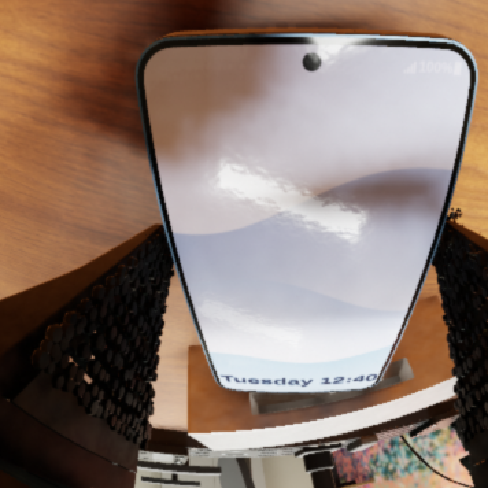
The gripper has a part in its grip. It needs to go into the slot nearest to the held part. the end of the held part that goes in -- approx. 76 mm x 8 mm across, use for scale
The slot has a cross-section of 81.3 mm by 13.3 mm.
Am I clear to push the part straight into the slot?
Not yet. Tilt the part's rear end 5.7° left and 2.3° to the near side, pivoting on its leading end. Roll it 9.5° counterclockwise, as seen from its rear end. Move the part 17 mm right and 3 mm to the near side. Then slide it straight in.
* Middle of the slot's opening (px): [333, 389]
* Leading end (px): [297, 386]
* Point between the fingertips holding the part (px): [304, 245]
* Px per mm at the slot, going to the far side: 1.7
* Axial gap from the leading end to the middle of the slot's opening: 4 mm
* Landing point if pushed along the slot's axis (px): [298, 389]
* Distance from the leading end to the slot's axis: 17 mm
